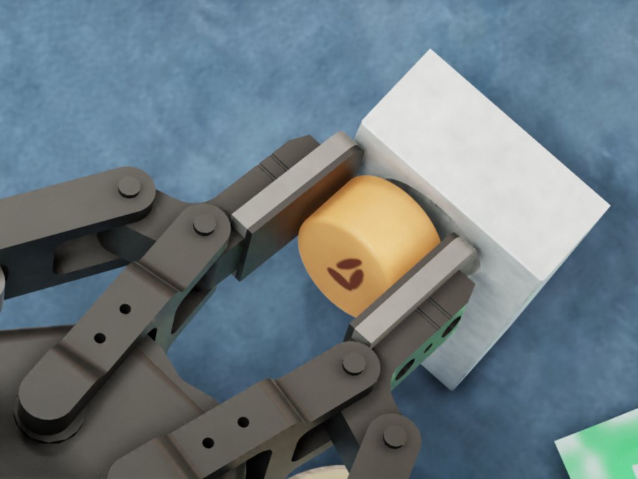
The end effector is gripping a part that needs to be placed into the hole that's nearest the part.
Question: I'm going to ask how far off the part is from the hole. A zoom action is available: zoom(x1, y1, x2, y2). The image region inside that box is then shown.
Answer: zoom(300, 70, 530, 300)
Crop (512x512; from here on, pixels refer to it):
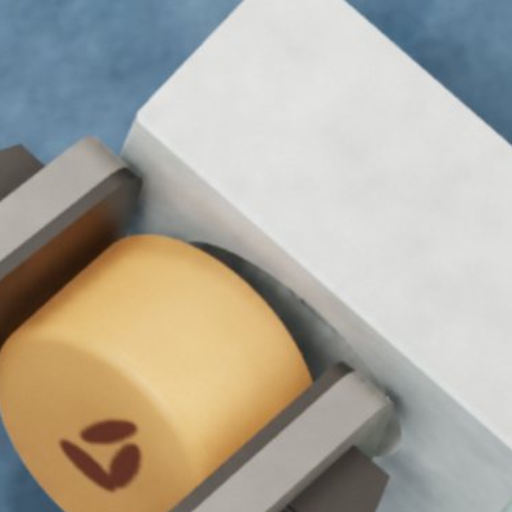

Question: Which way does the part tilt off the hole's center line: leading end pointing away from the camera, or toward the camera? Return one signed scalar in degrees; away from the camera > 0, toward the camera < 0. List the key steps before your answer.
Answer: If it were straight, the part would be seen about 72° from end-on
It's seen about 57° from end-on
Its rear end leans 72 - 57 = 15° toward the camera, so its leading end points away from the camera
=> 15

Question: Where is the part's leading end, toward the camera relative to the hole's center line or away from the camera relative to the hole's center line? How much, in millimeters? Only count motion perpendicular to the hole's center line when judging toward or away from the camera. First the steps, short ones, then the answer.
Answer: Leading end at (206, 353), hole at (285, 349)
Gap along the axis ≈ 6.4 mm
Pushed straight in, it lands at (245, 311)
Its miss has a component of 1.4 px toward the camera
Scale that way ≈ 3.05 px/mm
Offset = 1.4 / 3.05 = 0.5 mm
=> toward, 0.5 mm

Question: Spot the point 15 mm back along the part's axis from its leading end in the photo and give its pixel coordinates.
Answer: (115, 434)

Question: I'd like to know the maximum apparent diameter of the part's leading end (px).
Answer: 288 px

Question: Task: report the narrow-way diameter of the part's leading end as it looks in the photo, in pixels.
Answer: 157 px

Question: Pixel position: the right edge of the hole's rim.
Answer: (395, 451)

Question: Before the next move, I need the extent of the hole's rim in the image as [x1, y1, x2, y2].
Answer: [170, 242, 401, 456]

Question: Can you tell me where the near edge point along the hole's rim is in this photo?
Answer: (319, 313)

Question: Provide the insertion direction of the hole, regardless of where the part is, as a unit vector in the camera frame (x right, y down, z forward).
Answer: [0.66, -0.70, 0.29]

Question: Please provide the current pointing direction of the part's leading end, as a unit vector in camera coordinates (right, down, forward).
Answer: [0.64, -0.56, 0.52]

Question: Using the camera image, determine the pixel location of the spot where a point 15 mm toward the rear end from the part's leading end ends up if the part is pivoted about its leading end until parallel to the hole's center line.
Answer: (113, 453)
